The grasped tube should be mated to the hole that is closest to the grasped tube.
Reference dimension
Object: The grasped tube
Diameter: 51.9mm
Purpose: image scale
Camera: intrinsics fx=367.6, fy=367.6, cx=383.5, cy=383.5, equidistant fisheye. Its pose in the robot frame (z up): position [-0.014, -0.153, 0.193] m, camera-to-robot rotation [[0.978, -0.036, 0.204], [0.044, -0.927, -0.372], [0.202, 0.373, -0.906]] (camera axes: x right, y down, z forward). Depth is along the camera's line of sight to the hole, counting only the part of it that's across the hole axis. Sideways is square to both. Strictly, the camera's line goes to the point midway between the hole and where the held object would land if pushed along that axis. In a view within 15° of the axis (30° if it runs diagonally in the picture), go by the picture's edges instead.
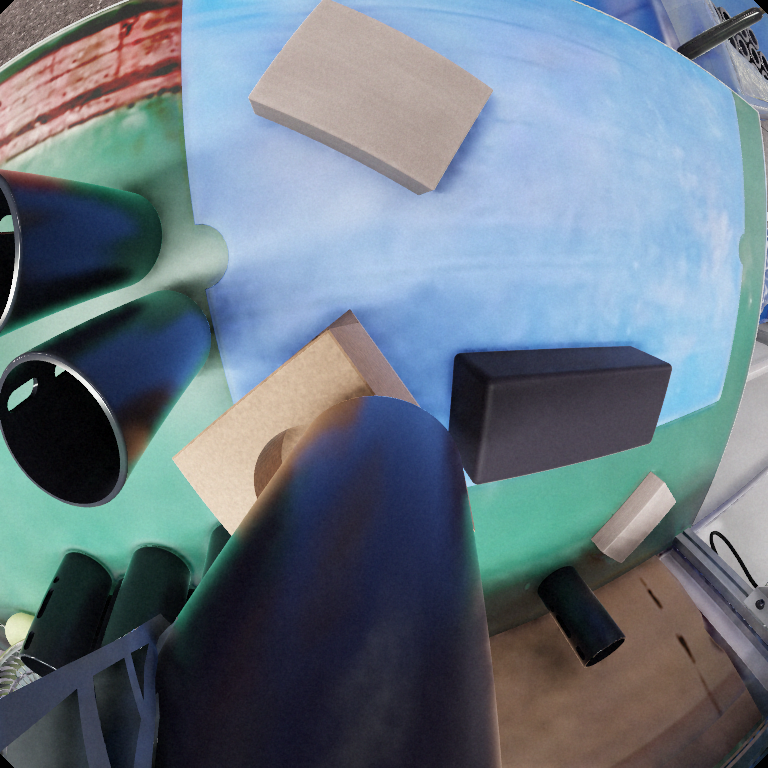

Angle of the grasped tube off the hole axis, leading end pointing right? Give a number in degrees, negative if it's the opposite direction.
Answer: -3
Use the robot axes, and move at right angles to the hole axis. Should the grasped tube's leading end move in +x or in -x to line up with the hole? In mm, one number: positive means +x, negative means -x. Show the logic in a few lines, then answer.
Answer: Move right ≈ -13.7 mm, along [0.87, -0.33, 0.36]
Move away from the camera ≈ 19.7 mm, along [-0.37, -0.93, 0.04]
x: -13.7 × 0.87 + 19.7 × -0.37 = -19.2 mm
Answer: -19.2
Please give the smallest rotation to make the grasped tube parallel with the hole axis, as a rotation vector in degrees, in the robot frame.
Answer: [-5, -1, -1]
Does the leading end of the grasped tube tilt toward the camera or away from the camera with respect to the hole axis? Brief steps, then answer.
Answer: If it were straight, the grasped tube would be seen about 27° from end-on
It's seen about 32° from end-on
Its back end leans 32 - 27 = 5° away from the camera, so its leading end points toward the camera
Answer: toward
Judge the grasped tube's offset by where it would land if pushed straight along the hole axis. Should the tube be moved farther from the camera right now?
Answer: Yes
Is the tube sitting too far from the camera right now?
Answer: No
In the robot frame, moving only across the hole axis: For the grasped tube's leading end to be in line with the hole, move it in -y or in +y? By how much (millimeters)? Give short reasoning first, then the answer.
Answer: Move right ≈ -13.7 mm, along [0.87, -0.33, 0.36]
Move away from the camera ≈ 19.7 mm, along [-0.37, -0.93, 0.04]
y: -13.7 × -0.33 + 19.7 × -0.93 = -13.8 mm
Answer: -y, 13.8 mm
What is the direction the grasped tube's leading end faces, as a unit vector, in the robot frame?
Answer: [0.30, -0.08, -0.95]
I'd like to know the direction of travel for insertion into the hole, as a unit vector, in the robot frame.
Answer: [0.32, -0.17, -0.93]
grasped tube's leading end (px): [378, 473]
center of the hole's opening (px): [322, 495]
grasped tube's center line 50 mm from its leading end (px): [349, 597]
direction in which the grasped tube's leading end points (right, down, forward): [0.10, -0.29, 0.95]
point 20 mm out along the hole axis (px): [305, 526]
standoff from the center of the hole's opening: 5.7 mm
